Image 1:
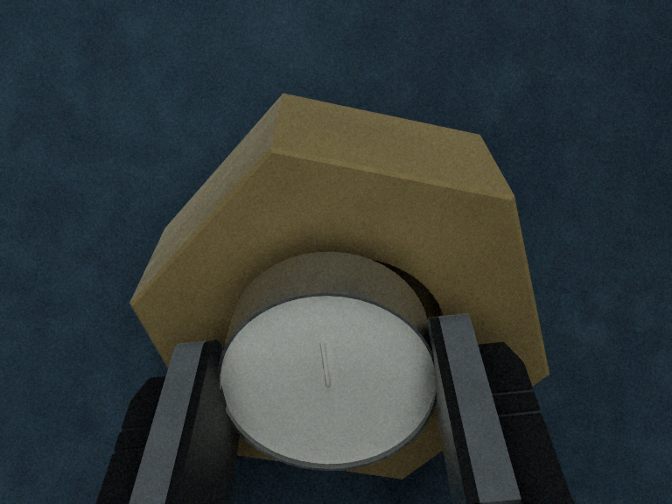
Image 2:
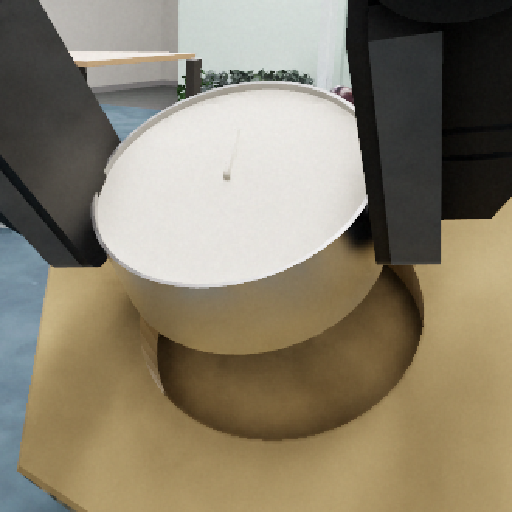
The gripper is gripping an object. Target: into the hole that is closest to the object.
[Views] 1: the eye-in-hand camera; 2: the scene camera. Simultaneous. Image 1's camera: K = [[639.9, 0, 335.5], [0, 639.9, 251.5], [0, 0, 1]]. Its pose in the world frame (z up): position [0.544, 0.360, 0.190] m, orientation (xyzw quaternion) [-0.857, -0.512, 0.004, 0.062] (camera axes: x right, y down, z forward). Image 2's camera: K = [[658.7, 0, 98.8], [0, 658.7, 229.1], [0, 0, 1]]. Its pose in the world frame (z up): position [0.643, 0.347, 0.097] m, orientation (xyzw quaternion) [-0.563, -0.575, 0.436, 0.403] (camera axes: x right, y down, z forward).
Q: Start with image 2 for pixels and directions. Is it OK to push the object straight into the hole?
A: Not yet. Swing the object's tail end 3.6° closer to the camera, pivoting on its leading end. Shift the object 7 mm closer to the camera. Then push it straight in.

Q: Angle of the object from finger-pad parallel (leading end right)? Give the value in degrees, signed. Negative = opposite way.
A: 0.0
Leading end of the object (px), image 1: [329, 338]
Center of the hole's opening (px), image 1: [347, 342]
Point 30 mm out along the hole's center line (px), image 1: [350, 456]
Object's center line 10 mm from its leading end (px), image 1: [328, 370]
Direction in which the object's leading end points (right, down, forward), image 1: [0.01, -0.45, 0.89]
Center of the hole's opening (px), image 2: [270, 305]
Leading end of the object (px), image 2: [247, 244]
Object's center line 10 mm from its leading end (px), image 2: [232, 197]
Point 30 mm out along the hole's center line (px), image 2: [222, 168]
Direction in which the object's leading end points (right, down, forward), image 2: [0.36, 0.66, 0.67]
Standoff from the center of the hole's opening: 6 mm
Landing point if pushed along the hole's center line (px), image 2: [256, 269]
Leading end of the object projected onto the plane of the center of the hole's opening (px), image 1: [329, 318]

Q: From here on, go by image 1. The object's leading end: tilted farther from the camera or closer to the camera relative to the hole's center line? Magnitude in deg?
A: 3.7° farther

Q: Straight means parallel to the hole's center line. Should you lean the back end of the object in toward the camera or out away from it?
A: away
